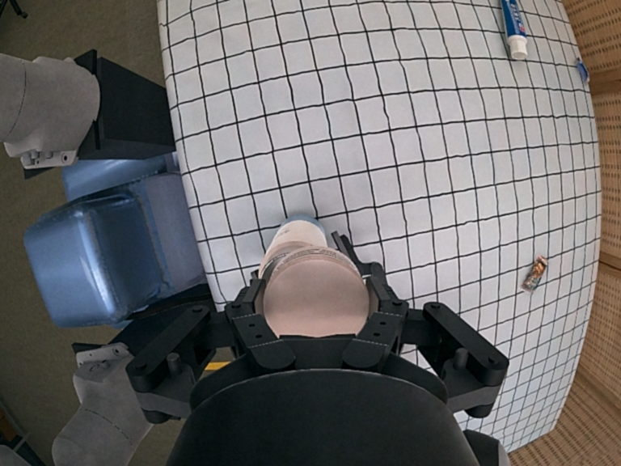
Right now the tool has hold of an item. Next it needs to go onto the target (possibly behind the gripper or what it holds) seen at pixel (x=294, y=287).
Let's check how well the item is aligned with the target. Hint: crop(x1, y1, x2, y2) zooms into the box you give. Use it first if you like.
crop(230, 180, 410, 360)
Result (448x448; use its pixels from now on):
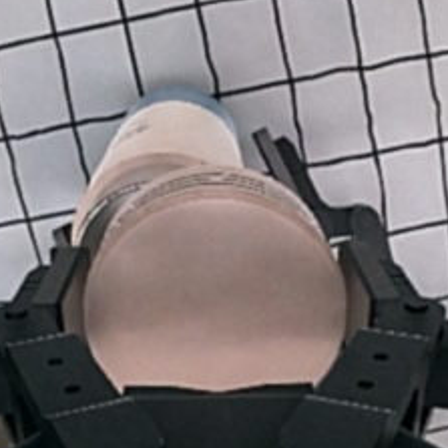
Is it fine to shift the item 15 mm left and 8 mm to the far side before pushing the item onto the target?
No. Tilt the item's back end 3 degrees to the far side, pivoting on its leading end. Then make that move, and guide it straight on.
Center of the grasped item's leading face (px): [214, 278]
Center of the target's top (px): [161, 266]
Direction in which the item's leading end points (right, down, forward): [0.00, -0.17, 0.99]
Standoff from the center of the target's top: 26 mm
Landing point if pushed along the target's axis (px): [212, 244]
